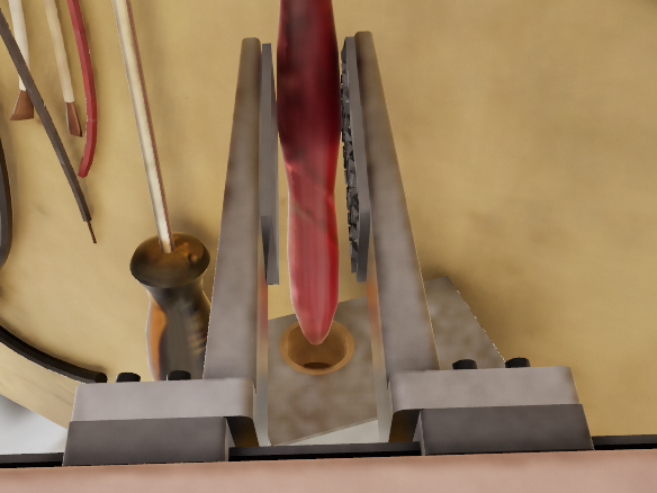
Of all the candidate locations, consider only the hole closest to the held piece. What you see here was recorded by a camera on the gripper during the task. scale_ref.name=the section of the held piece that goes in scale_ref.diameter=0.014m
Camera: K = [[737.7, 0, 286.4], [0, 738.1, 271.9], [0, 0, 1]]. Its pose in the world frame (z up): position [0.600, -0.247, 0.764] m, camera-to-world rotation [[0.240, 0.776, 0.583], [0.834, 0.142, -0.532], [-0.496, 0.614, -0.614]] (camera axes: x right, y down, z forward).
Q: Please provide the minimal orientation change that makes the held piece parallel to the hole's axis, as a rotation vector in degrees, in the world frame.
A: [1, 3, -3]
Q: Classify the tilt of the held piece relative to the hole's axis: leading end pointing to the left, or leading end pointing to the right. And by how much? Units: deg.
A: 1° right
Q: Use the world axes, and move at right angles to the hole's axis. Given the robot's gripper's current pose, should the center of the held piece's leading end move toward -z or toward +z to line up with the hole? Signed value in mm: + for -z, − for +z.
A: 2.0
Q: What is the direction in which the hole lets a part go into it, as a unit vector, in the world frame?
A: [0.97, -0.24, 0.00]
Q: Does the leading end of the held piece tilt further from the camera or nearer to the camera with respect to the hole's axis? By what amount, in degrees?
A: 4° nearer
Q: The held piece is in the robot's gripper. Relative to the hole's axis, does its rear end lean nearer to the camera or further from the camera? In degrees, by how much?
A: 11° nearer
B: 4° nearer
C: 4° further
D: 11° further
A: C
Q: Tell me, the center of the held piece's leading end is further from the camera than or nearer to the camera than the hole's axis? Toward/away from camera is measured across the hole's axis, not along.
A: Nearer
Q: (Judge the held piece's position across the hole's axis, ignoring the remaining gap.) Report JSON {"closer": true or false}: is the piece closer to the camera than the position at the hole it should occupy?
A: {"closer": true}
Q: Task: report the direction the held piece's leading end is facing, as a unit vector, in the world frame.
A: [0.98, -0.19, 0.05]
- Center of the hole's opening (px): [316, 344]
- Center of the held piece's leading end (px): [316, 340]
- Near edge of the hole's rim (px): [316, 369]
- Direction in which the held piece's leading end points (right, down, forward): [0.05, 0.76, 0.65]
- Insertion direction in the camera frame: [0.03, 0.72, 0.69]
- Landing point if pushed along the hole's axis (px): [316, 350]
